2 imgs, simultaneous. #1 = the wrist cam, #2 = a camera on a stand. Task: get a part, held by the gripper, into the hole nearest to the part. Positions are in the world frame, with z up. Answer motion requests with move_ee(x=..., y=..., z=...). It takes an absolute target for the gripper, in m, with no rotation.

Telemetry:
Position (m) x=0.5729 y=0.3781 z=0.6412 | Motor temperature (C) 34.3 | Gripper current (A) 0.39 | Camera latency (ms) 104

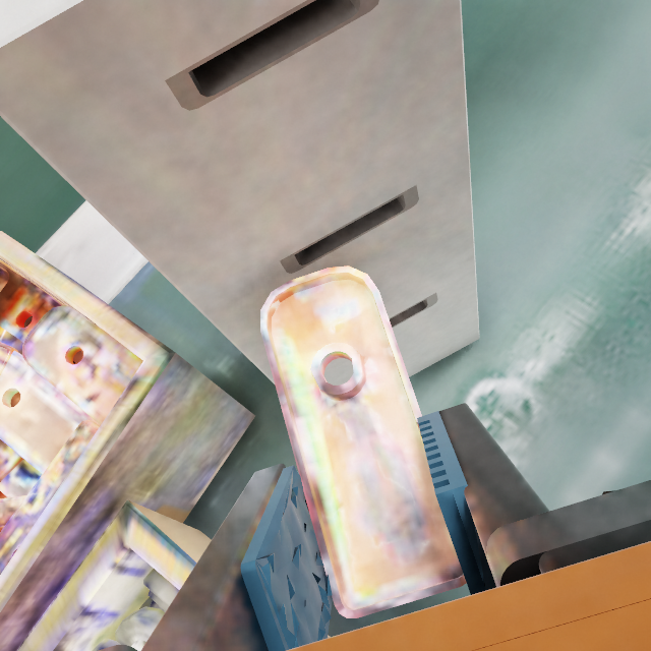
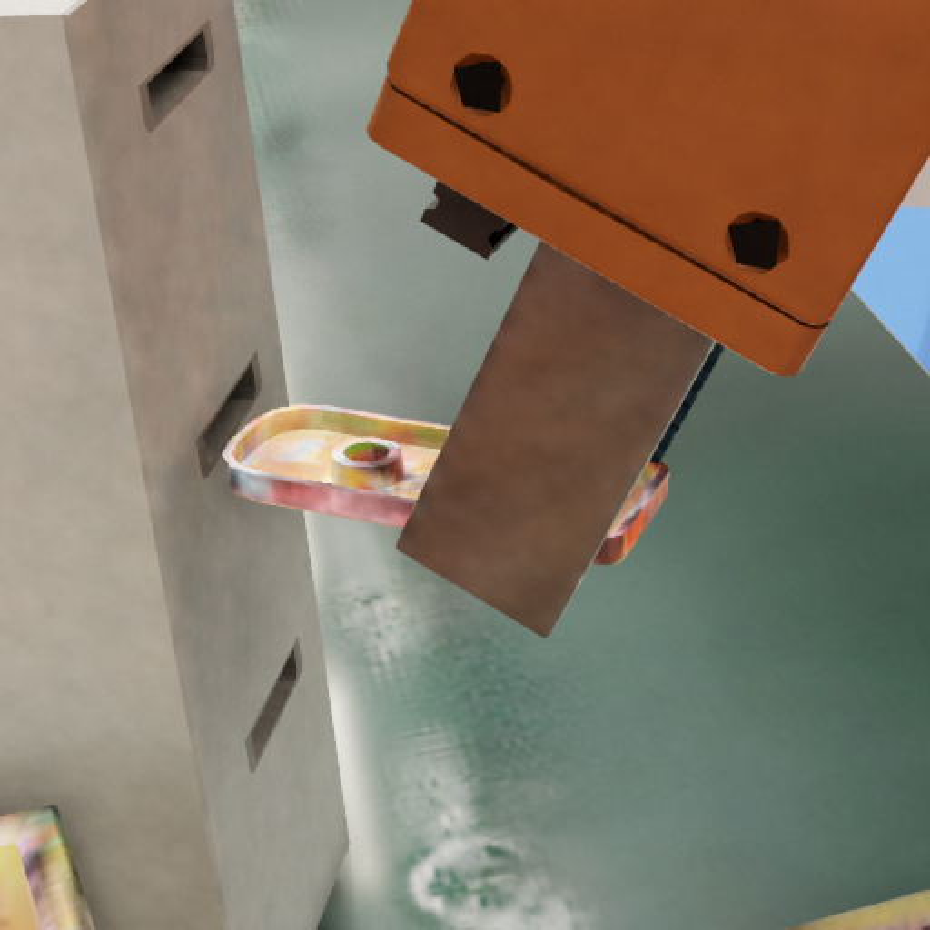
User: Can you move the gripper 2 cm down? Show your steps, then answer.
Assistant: Now at x=0.5729 y=0.3781 z=0.6412
Move by x=0.0000 y=0.0000 z=-0.0200
x: 0.5729 + 0.0000 = 0.5729
y: 0.3781 + 0.0000 = 0.3781
z: 0.6412 - 0.0200 = 0.6212
=> move_ee(x=0.5729, y=0.3781, z=0.6212)
